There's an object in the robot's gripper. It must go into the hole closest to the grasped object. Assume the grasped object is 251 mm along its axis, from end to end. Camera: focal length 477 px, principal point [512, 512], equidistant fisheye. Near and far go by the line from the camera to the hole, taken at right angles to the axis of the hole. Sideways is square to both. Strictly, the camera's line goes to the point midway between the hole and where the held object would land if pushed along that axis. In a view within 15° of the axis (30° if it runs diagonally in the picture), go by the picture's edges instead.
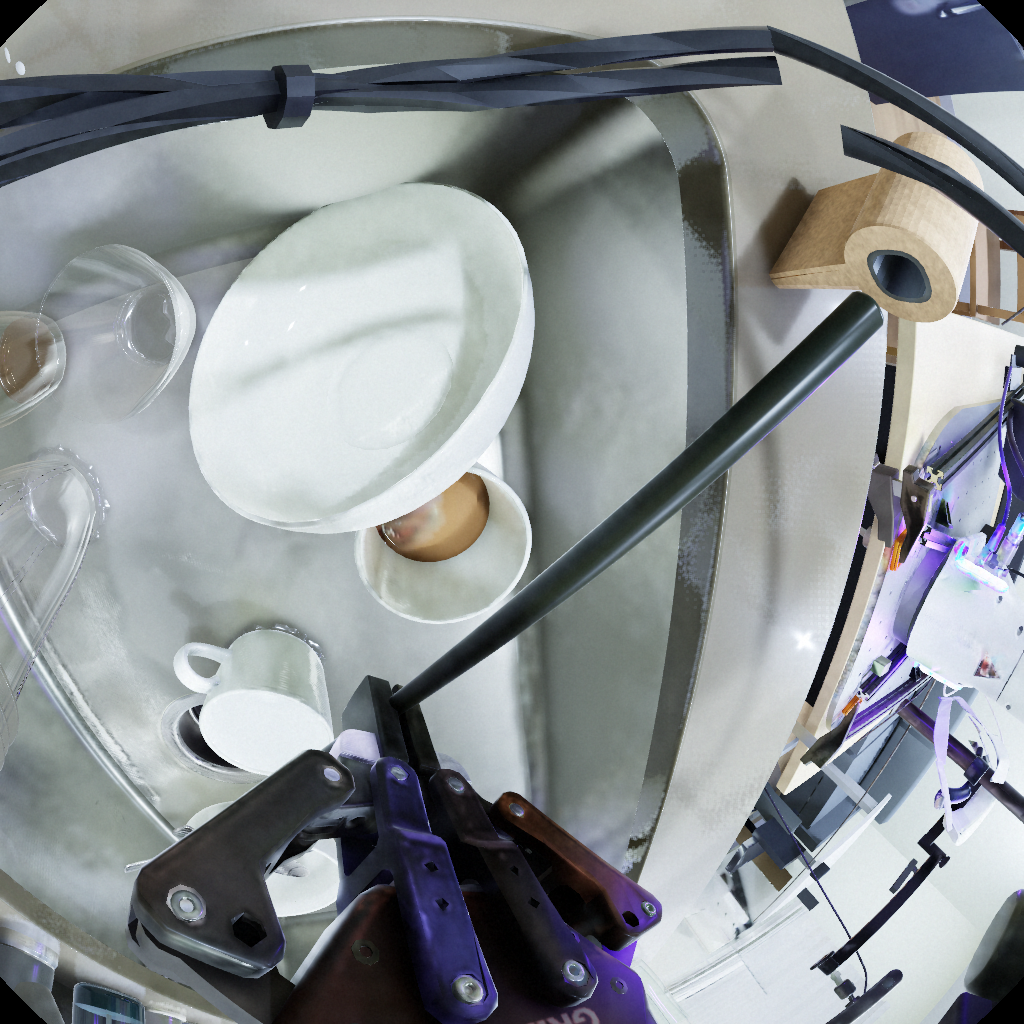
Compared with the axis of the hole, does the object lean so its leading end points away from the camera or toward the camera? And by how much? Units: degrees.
Toward, 13 degrees
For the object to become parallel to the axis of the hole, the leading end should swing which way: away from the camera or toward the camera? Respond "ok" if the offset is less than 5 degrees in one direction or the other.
Away
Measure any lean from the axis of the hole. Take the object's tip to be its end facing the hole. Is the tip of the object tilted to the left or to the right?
The tip is tilted to the right.
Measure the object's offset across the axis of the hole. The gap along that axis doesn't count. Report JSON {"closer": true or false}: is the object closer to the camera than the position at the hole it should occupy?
{"closer": true}
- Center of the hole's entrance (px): [899, 276]
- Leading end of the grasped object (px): [871, 304]
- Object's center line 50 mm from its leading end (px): [693, 470]
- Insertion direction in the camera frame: [0.57, -0.81, -0.11]
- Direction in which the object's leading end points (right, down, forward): [0.66, -0.62, -0.43]
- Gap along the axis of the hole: 18 mm
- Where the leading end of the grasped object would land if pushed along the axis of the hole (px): [896, 247]
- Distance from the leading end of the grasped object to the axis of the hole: 9 mm
